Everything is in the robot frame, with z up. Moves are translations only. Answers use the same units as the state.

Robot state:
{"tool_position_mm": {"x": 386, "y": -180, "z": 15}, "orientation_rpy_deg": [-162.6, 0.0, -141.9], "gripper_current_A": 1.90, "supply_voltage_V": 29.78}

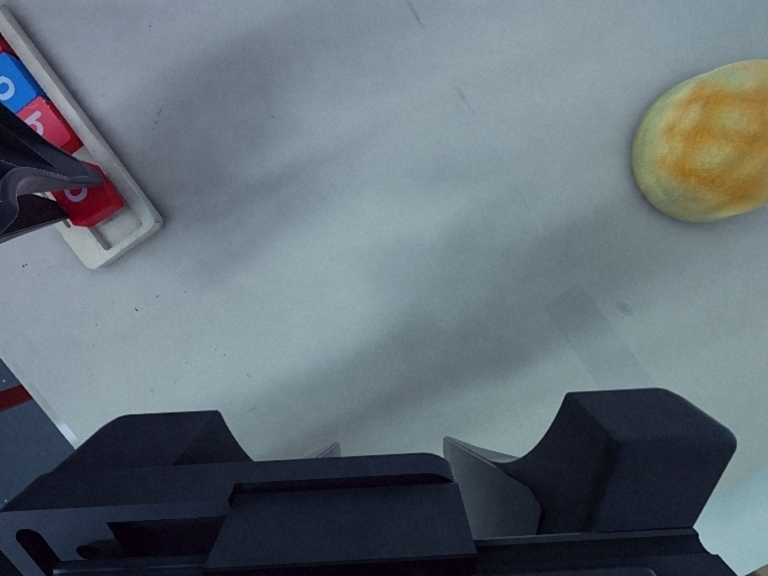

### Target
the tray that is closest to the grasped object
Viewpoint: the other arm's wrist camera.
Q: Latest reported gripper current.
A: 1.90 A
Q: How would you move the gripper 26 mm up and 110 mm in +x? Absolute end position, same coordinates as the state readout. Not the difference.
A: {"x": 496, "y": -180, "z": 41}
